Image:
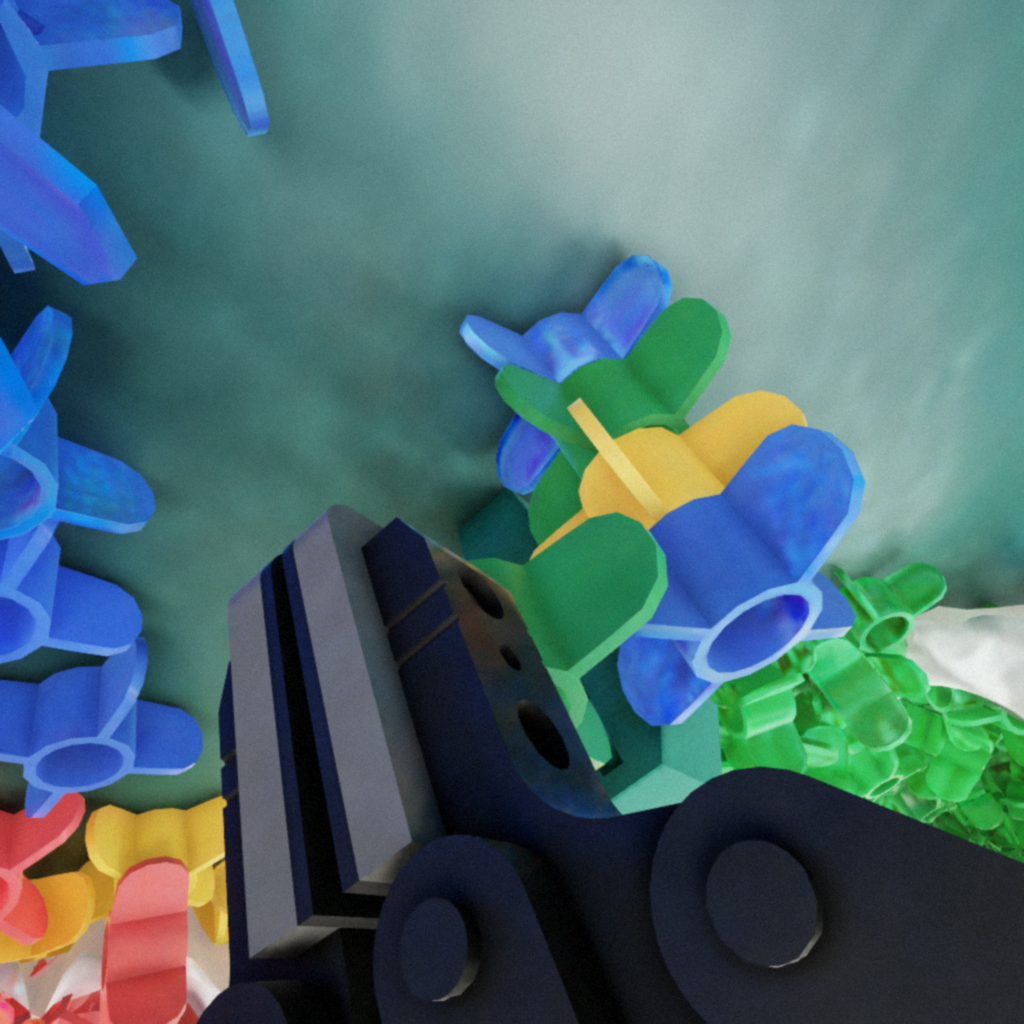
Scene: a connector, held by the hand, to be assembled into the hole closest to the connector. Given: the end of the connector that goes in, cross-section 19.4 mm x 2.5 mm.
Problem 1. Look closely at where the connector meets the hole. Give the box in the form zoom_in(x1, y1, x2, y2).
zoom_in(490, 630, 780, 920)
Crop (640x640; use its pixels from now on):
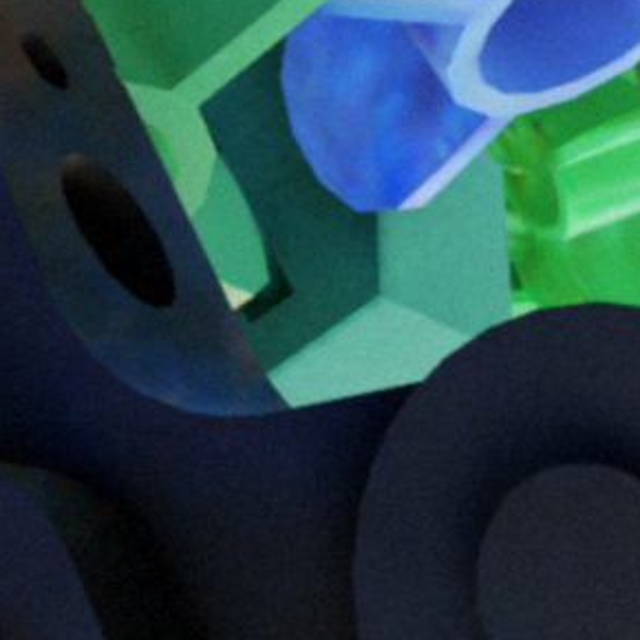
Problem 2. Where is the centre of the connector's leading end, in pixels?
(235, 220)
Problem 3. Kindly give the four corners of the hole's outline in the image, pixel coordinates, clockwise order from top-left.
(147, 114), (186, 84), (294, 292), (250, 324)
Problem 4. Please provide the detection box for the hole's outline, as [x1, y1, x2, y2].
[147, 84, 294, 324]
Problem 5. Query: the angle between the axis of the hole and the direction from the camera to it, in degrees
32°
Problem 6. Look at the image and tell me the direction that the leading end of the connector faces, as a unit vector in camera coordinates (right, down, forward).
[0.60, 0.51, 0.62]
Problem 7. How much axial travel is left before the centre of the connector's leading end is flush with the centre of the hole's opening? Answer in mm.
17.8 mm
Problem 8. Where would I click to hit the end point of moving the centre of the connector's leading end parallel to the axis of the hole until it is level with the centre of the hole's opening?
(341, 270)
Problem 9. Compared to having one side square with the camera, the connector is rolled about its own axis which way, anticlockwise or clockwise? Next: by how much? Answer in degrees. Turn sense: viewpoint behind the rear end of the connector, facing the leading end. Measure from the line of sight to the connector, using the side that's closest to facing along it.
Clockwise, 31°
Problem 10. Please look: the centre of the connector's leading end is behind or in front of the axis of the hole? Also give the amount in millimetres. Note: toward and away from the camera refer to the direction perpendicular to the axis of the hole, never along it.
In front, 13.3 mm
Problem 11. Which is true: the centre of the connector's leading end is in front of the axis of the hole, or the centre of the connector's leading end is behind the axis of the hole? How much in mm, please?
In front, 13.3 mm
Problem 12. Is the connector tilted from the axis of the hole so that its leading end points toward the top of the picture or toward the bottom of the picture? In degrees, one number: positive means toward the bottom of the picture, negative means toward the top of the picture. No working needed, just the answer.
3
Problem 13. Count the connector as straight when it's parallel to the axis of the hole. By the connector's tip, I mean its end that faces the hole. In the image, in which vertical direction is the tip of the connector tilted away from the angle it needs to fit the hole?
Down
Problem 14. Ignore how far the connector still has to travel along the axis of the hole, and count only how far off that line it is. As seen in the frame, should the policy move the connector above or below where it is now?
Above
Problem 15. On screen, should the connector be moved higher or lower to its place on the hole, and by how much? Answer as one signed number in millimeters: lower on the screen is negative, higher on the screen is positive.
+0.9 mm
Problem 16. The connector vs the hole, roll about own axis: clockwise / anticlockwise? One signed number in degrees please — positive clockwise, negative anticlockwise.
1
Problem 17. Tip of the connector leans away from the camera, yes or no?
No
